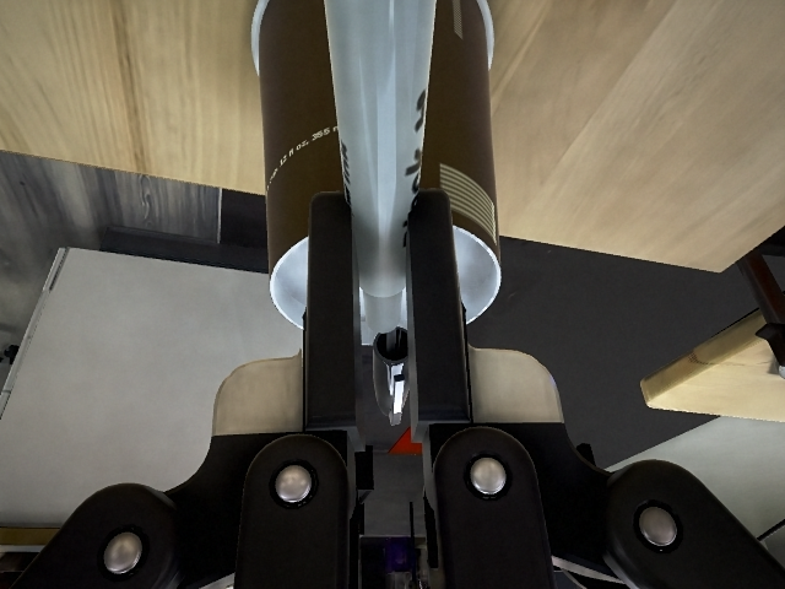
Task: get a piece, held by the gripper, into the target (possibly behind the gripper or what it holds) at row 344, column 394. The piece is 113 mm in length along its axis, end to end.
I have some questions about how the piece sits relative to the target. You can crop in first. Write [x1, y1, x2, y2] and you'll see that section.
[270, 200, 470, 400]
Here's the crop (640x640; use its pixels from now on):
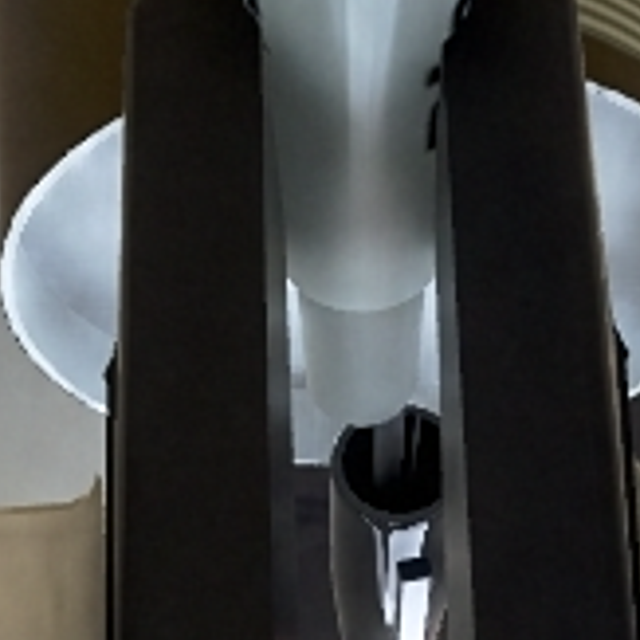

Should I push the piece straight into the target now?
No. Swing the piece's back end 11° away from the camera, pivoting on its leading end. Shift the piece 3.5 mm right and 2.7 mm away from the camera. Then guide it straight in.

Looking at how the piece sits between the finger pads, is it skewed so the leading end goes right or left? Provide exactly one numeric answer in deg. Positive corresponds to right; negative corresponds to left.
0

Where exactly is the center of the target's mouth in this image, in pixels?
(399, 461)

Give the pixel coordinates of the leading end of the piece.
(361, 373)

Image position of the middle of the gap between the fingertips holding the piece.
(358, 82)

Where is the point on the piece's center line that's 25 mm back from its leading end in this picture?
(360, 238)

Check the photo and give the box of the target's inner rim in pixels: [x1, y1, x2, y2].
[342, 412, 456, 513]

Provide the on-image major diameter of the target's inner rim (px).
115

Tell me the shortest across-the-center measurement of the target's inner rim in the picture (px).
101

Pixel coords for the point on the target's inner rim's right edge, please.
(457, 464)

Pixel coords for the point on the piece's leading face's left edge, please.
(305, 370)

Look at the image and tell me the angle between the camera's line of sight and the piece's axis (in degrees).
21

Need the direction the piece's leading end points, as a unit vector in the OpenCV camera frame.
[-0.01, 0.39, 0.92]

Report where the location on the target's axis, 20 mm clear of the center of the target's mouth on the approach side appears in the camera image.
(406, 343)

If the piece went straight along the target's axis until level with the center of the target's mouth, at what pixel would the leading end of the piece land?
(359, 486)

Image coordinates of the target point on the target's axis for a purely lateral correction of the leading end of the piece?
(406, 346)
